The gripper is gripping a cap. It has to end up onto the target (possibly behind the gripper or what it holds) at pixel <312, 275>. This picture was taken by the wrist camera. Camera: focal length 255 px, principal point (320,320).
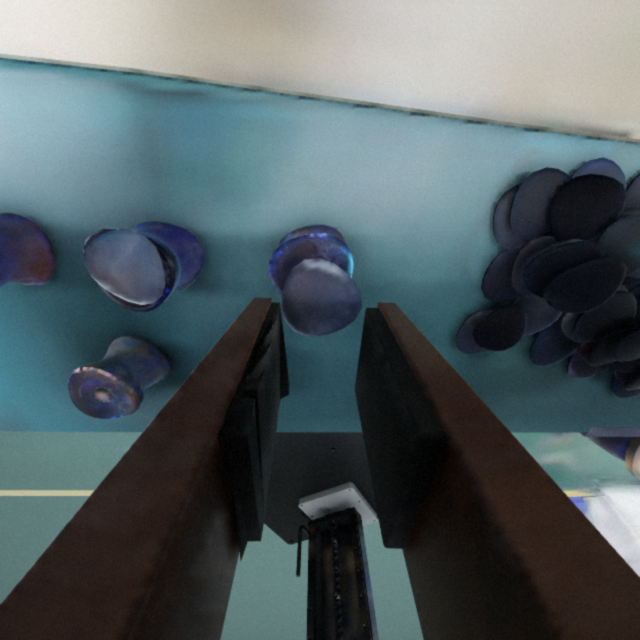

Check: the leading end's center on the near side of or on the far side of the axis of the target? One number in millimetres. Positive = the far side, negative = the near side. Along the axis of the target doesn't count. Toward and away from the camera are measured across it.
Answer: 3.7

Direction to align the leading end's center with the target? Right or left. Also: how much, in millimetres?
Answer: left, 2.0 mm

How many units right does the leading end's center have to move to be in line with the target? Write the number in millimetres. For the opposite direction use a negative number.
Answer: -2.0

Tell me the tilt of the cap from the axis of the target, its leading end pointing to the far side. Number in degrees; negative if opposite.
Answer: 4

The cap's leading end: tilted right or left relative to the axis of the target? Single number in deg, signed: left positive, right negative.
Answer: 0
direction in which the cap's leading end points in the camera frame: [-0.02, -0.37, 0.93]
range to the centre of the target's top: 7.1 cm
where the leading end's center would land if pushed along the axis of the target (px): (319,288)
